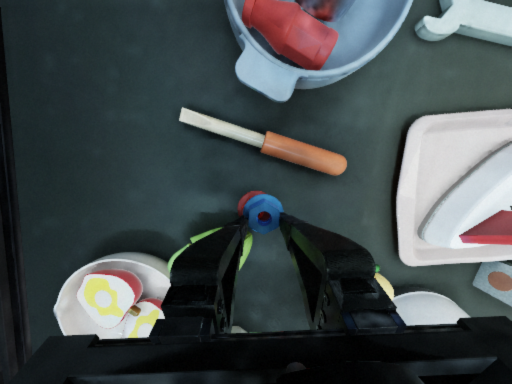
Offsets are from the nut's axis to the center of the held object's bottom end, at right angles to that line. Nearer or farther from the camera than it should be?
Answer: farther
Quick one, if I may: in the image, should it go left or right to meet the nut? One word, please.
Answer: left
